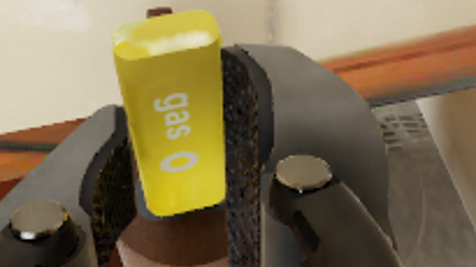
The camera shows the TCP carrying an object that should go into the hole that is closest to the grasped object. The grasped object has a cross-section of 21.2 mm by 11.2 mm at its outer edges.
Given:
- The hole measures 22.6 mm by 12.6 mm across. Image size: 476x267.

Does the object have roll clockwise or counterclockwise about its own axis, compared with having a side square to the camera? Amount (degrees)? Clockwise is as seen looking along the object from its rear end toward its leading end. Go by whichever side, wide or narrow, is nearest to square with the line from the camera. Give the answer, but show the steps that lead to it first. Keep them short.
Across its leading end, its midline runs from (148, 204) to (223, 187)
Square to the camera, that would run from (147, 201) to (224, 190)
So it's rolled about 5° counterclockwise
Final answer: Counterclockwise, 5°

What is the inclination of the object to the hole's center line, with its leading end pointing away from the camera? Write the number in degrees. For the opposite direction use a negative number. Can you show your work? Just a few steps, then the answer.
If it were straight, the object would be seen about 28° from end-on
It's seen about 30° from end-on
Its rear end leans 30 - 28 = 2° away from the camera, so its leading end points towards the camera
Final answer: -2

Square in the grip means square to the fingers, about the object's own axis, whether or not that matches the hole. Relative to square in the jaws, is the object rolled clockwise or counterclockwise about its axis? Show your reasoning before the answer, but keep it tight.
Across its leading end, its midline runs from (148, 204) to (223, 187)
Square in the fingers, that would run from (147, 198) to (224, 192)
So it's rolled about 10° counterclockwise
Final answer: Counterclockwise

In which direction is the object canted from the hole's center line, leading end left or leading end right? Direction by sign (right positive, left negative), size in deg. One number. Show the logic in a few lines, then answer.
Leading end at (186, 195)
50 mm back along its center line: (170, 70)
If it were straight, that would be at (176, 78)
The difference has a component of 5.6 px left
At about 4.97 px/mm, that's 5.6 / 4.97 = 1.1 mm
Its rear end leans asin(1.1 / 50) = 1° that way, so its leading end points right
Final answer: +1

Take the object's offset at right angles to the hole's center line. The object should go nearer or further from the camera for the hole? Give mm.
Further, 2.6 mm.

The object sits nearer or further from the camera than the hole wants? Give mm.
Nearer, 2.6 mm.

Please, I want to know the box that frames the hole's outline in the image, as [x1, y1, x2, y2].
[144, 166, 228, 214]

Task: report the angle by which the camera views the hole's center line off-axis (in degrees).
28°

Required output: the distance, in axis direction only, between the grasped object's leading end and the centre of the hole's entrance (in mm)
1.7 mm

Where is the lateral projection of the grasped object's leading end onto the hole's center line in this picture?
(186, 186)

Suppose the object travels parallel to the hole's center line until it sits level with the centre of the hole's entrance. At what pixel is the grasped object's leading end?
(186, 198)
